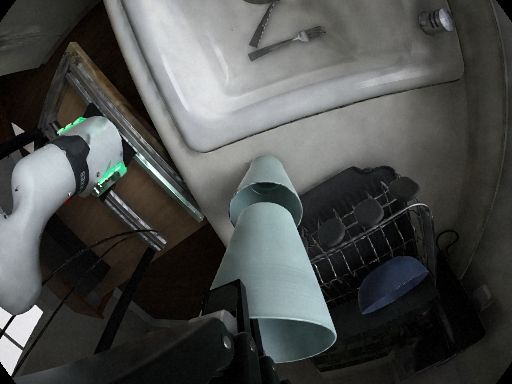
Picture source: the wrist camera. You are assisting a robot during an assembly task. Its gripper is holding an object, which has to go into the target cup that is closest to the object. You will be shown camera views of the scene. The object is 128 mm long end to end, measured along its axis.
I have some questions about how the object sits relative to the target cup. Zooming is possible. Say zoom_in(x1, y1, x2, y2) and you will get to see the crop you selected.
zoom_in(150, 70, 450, 370)
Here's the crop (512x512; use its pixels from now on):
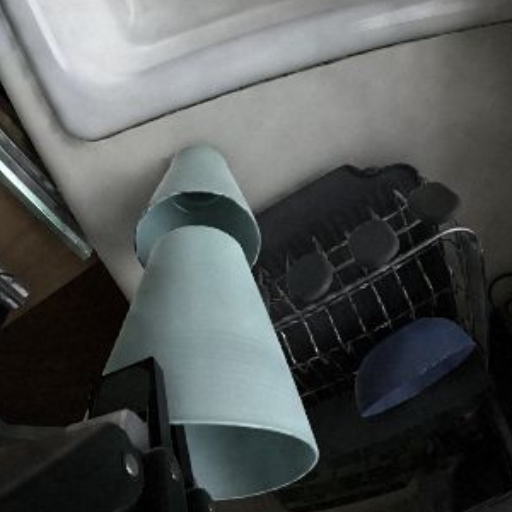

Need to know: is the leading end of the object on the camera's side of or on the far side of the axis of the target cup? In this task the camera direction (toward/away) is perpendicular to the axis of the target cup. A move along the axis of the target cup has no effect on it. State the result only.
camera's side

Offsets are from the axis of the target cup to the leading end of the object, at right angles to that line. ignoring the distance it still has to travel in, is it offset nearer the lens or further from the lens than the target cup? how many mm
nearer the lens, 10.8 mm

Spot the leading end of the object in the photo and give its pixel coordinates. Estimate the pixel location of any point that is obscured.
[197, 262]

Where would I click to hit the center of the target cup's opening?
[197, 246]

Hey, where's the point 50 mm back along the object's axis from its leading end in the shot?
[196, 323]

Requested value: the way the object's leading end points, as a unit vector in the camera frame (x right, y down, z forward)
[0.04, -0.49, 0.87]

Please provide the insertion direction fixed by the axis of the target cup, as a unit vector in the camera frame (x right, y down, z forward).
[0.06, -0.50, 0.86]

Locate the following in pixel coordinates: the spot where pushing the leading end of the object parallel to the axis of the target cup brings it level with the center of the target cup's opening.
[198, 233]
